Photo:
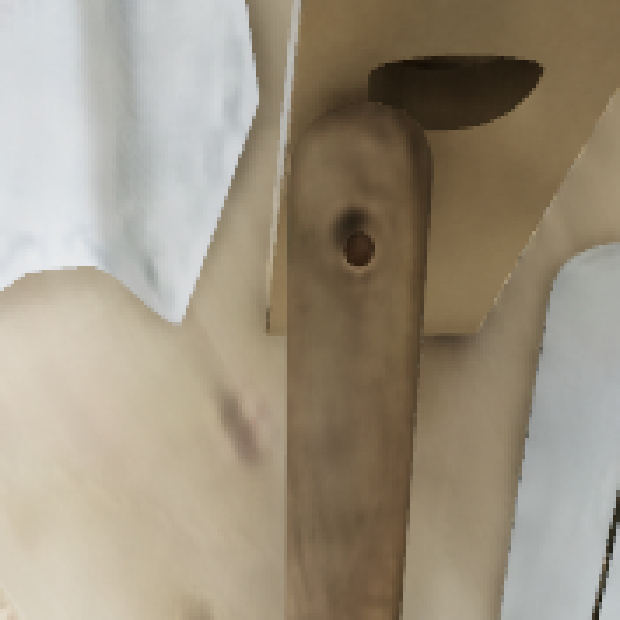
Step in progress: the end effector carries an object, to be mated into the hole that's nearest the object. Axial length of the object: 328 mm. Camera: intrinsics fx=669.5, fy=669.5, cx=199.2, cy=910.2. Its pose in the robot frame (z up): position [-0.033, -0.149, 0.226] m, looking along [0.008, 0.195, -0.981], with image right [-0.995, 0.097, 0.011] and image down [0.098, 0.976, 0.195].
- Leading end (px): (359, 126)
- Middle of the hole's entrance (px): (448, 94)
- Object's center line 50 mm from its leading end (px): (348, 412)
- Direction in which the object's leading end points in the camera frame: [0.00, -0.98, -0.18]
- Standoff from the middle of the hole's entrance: 2.2 mm
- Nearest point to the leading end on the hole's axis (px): (447, 108)
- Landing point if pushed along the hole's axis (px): (360, 112)
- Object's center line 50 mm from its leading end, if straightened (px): (346, 413)

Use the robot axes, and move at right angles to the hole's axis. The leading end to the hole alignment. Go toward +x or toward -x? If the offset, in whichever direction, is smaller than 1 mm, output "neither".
-x

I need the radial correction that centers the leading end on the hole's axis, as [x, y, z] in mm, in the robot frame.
[-15.7, 1.7, 3.8]

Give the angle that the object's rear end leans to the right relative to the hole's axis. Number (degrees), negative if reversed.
0

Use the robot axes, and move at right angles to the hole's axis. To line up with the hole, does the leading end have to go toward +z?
Yes

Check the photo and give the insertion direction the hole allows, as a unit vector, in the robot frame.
[-0.11, -0.99, 0.00]

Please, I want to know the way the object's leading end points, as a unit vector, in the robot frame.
[-0.10, -0.99, -0.01]
